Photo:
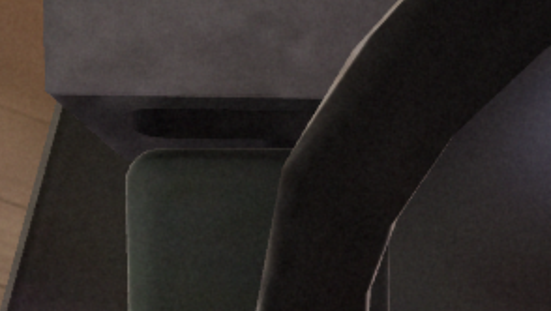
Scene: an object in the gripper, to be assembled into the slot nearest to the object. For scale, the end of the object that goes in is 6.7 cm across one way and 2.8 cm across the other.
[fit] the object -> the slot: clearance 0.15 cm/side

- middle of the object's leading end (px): (258, 152)
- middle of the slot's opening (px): (262, 126)
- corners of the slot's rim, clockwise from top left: (115, 107), (410, 112), (378, 141), (140, 137)
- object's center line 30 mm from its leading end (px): (259, 266)
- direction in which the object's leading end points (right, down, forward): [0.00, -1.00, -0.08]
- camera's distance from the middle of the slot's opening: 15.3 cm
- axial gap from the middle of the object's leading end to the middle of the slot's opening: 7 mm
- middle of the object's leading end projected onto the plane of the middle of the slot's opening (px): (258, 124)
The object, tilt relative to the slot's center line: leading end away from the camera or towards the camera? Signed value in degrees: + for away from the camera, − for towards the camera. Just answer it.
-1
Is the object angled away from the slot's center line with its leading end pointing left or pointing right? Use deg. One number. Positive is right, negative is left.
0
